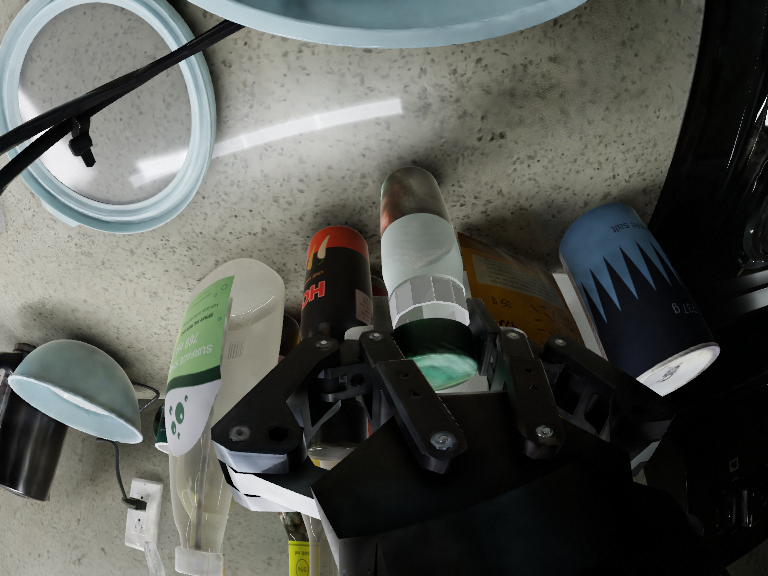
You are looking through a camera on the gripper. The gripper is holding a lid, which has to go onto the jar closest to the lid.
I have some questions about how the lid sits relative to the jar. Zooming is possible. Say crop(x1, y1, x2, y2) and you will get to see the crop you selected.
crop(370, 250, 530, 410)
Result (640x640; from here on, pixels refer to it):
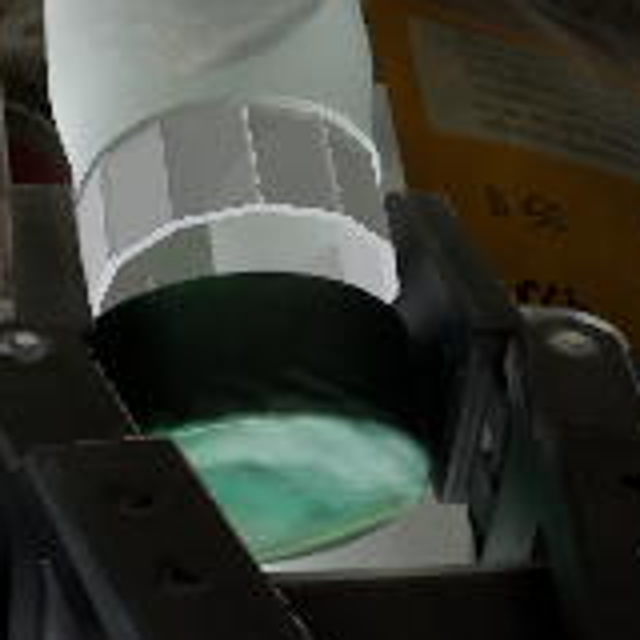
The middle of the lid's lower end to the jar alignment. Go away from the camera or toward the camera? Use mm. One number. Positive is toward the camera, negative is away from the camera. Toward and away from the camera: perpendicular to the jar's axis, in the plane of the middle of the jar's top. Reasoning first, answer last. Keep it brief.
Leading end at [235, 367], jar at [244, 299]
Gap along the axis ≈ 4.9 mm
Pushed straight on, it lands at [230, 332]
Its miss has a component of 29.7 px away from the camera
Scale that way ≈ 4.63 px/mm
Offset = 29.7 / 4.63 = 6.4 mm
Answer: 6.4
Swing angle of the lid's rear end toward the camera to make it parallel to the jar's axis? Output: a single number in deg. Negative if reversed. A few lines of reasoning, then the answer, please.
If it were straight, the lid would be seen about 60° from end-on
It's seen about 61° from end-on
Its rear end leans 61 - 60 = 1° away from the camera, so its leading end points toward the camera
Answer: 1
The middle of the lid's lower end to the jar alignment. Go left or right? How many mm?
right, 2.1 mm
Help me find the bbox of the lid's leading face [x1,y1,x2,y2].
[57, 266, 411, 448]
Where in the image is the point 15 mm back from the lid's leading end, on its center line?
[248, 484]
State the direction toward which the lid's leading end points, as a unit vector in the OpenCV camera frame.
[-0.03, -0.78, 0.62]
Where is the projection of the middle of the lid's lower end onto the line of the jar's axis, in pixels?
[250, 335]
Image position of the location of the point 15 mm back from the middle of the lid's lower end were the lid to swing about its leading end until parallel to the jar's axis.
[251, 482]
